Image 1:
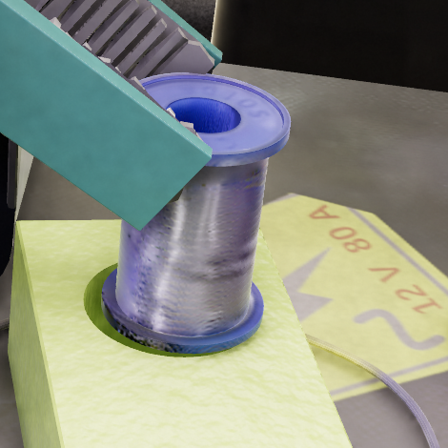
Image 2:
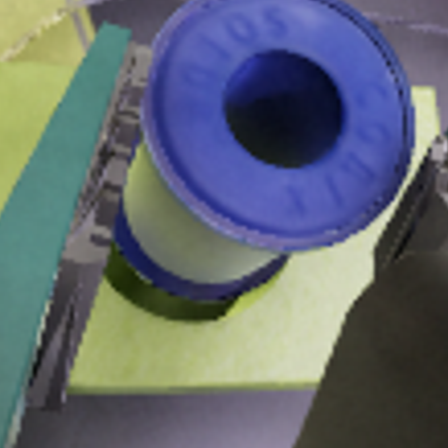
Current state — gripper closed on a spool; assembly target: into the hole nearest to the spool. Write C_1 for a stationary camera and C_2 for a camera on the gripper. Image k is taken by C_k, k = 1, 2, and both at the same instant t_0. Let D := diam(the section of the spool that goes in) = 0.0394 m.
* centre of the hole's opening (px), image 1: [171, 304]
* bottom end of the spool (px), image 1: [182, 306]
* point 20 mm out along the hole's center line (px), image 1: [180, 235]
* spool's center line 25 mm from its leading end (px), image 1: [191, 217]
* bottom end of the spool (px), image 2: [205, 202]
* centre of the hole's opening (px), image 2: [191, 214]
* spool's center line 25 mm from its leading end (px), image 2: [236, 166]
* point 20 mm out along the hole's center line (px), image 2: [215, 185]
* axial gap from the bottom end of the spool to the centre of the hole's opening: 1.3 mm
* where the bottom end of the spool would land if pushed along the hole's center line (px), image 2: [203, 203]
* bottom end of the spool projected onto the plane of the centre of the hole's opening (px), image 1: [182, 310]

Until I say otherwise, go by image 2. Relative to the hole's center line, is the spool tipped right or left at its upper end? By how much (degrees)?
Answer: 1° left

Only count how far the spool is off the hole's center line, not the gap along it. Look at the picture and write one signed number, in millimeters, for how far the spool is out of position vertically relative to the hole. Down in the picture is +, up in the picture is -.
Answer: -2.3 mm

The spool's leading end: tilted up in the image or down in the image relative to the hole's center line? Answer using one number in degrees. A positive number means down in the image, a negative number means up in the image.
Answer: -2

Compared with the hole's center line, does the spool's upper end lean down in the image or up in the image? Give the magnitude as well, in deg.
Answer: 2° down
